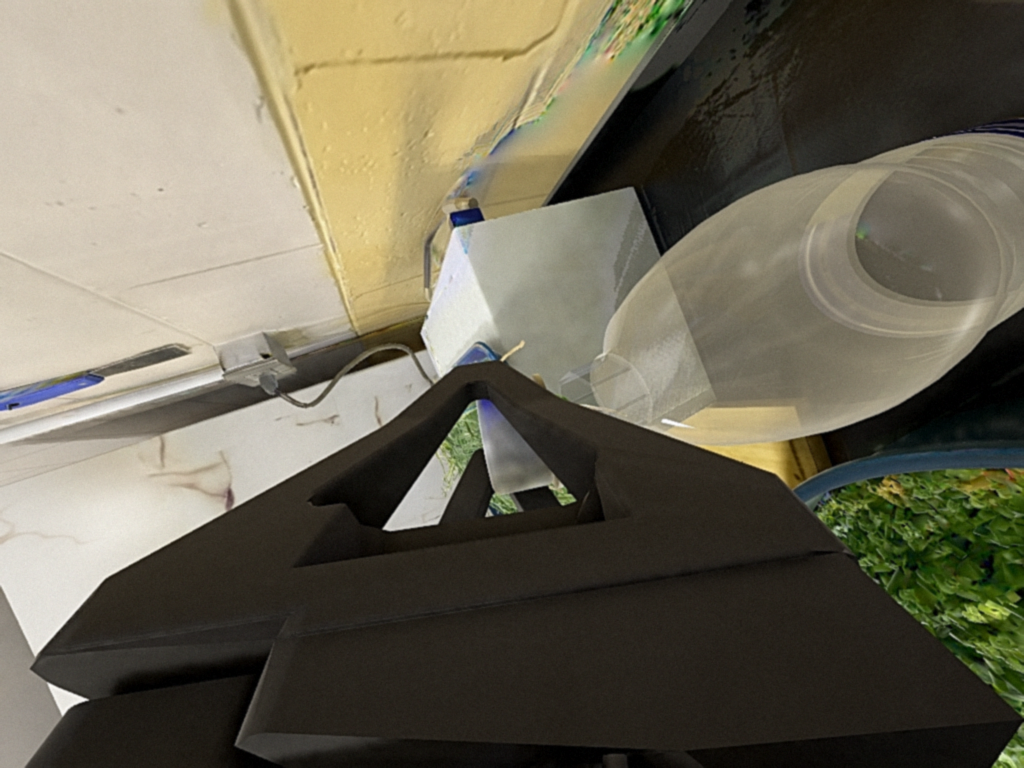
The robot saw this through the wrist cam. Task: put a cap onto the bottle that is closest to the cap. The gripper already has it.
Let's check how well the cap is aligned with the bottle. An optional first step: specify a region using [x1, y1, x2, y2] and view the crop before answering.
[440, 310, 630, 500]
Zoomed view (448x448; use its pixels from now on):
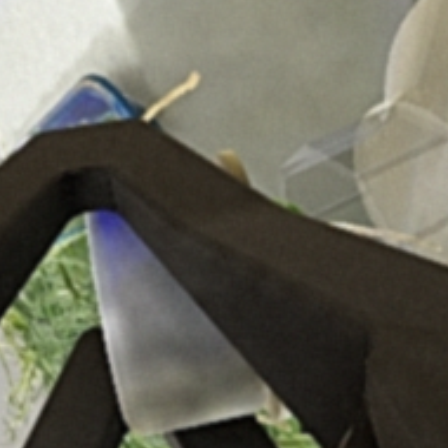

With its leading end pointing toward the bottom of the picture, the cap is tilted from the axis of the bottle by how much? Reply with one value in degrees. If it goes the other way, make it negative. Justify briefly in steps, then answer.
Leading end at (255, 281)
10 mm back along its center line: (174, 298)
If it were straight, that would be at (184, 316)
The difference has a component of 21.4 px toward the top of the picture
At about 8.48 px/mm, that's 21.4 / 8.48 = 2.5 mm
Its rear end leans asin(2.5 / 10) = 14° that way, so its leading end points toward the bottom of the picture
Answer: +14

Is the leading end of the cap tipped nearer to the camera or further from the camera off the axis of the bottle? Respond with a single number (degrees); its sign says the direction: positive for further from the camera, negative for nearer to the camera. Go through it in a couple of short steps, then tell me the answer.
If it were straight, the cap would be seen about 67° from end-on
It's seen about 82° from end-on
Its rear end leans 82 - 67 = 15° further from the camera, so its leading end points nearer to the camera
Answer: -15
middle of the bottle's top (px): (336, 238)
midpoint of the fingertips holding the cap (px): (112, 239)
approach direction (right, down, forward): [0.86, -0.37, 0.35]
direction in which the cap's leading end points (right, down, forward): [0.98, -0.19, 0.06]
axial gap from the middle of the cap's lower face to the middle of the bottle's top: 12.7 mm
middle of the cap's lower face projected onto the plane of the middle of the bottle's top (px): (337, 240)
